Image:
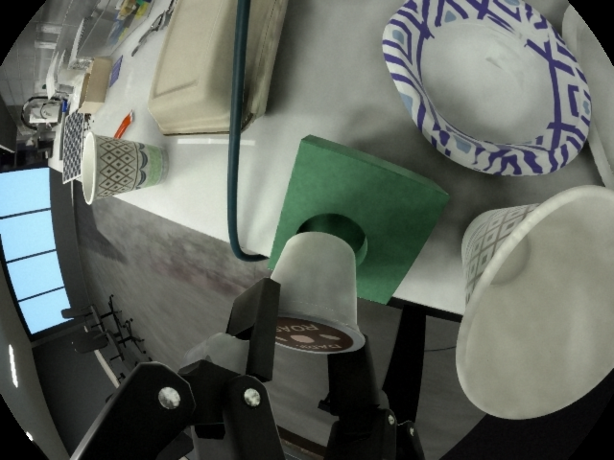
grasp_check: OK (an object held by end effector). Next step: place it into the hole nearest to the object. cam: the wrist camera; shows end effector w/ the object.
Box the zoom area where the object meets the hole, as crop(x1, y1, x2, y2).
crop(200, 140, 440, 380)
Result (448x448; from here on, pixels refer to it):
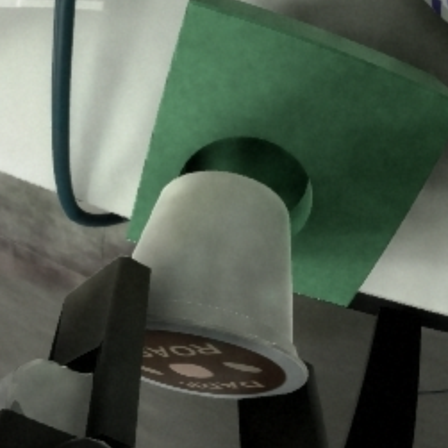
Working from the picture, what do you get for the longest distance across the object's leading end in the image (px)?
133
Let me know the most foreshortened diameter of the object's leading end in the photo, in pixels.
80
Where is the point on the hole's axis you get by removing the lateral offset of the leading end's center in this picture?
x=239, y=228
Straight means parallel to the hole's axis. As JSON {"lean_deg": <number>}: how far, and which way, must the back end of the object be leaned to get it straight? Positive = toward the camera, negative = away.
{"lean_deg": 19}
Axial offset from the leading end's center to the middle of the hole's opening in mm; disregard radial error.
15.5 mm
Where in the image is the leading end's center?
x=223, y=216
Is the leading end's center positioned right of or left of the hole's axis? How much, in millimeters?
5.2 mm left
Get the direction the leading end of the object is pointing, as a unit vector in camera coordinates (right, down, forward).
[0.18, -0.71, 0.68]
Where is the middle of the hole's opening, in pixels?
x=243, y=199
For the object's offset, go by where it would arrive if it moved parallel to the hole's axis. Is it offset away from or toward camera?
Toward
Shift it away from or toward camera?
Away
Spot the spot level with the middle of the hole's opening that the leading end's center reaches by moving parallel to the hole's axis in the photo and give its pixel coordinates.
x=228, y=188
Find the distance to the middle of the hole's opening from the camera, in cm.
13.9 cm
